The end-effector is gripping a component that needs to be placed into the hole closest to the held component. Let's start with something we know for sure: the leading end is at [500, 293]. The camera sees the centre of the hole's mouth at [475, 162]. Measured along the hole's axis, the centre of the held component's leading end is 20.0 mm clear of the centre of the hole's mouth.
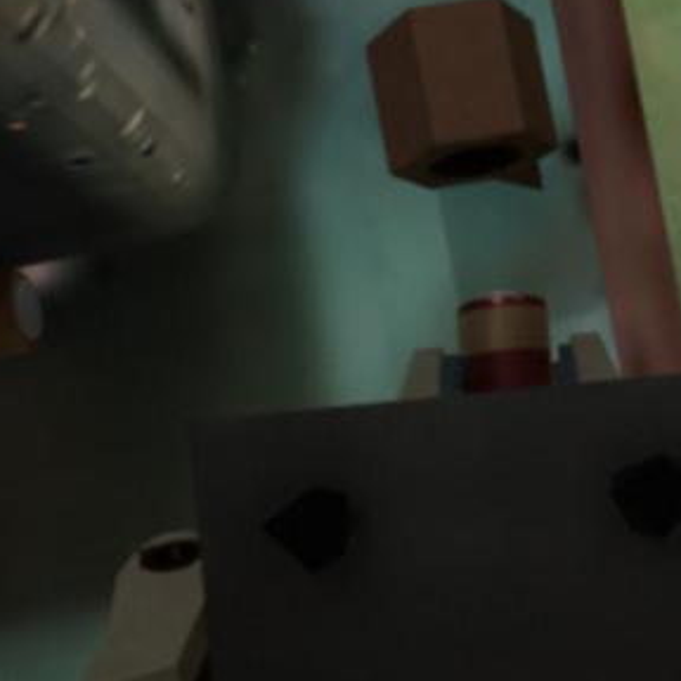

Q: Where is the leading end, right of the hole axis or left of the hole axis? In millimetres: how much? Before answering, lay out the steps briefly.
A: Leading end at [500, 293], hole at [475, 162]
Gap along the axis ≈ 20.0 mm
Pushed straight in, it lands at [475, 168]
Its miss has a component of 1.6 px left
Scale that way ≈ 6.51 px/mm
Offset = 1.6 / 6.51 = 0.2 mm
Final answer: 0.2 mm left
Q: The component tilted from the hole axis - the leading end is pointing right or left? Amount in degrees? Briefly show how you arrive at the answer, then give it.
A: Leading end at [500, 293]
10 mm back along its center line: [506, 357]
If it were straight, that would be at [512, 356]
The difference has a component of 6.7 px left
At about 6.56 px/mm, that's 6.7 / 6.56 = 1.0 mm
Its rear end leans asin(1.0 / 10) = 6° that way, so its leading end points right
Final answer: 6° right
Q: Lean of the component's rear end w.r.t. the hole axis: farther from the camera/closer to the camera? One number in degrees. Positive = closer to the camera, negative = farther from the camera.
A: -1
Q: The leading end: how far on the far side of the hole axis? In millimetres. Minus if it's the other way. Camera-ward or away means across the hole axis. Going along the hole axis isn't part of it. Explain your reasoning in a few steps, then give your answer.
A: Leading end at [500, 293], hole at [475, 162]
Gap along the axis ≈ 20.0 mm
Pushed straight in, it lands at [475, 168]
Its miss has a component of 5.9 px farther from the camera
Scale that way ≈ 1.85 px/mm
Offset = 5.9 / 1.85 = 3.2 mm
Final answer: +3.2
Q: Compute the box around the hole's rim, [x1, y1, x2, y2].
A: [427, 145, 523, 178]
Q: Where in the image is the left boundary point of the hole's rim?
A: [427, 171]
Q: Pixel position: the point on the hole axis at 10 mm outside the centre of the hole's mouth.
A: [488, 225]
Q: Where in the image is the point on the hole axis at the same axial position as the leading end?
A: [500, 289]
